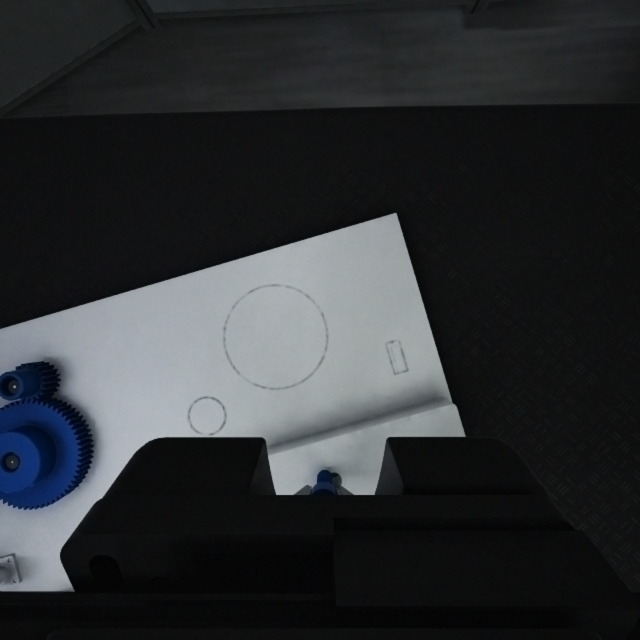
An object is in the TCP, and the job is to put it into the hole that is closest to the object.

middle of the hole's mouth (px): [333, 481]
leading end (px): [324, 477]
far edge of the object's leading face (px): [324, 485]
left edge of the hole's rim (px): [325, 481]
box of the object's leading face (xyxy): [317, 469, 332, 485]
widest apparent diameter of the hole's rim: 17 px
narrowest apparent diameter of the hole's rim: 16 px
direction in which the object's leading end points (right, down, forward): [0.05, 0.07, 1.00]
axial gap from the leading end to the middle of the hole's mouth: 2 mm
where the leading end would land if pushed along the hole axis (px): [324, 475]

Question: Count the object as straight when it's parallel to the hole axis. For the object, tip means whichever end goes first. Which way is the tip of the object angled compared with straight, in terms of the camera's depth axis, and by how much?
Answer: Away from the camera, 3°

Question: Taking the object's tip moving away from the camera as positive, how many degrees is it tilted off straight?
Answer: 3°

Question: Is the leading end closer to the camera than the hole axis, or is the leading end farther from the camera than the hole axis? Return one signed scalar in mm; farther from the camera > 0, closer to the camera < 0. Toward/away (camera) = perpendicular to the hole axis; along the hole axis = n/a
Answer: -3

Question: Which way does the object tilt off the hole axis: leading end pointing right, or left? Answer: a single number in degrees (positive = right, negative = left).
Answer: 1
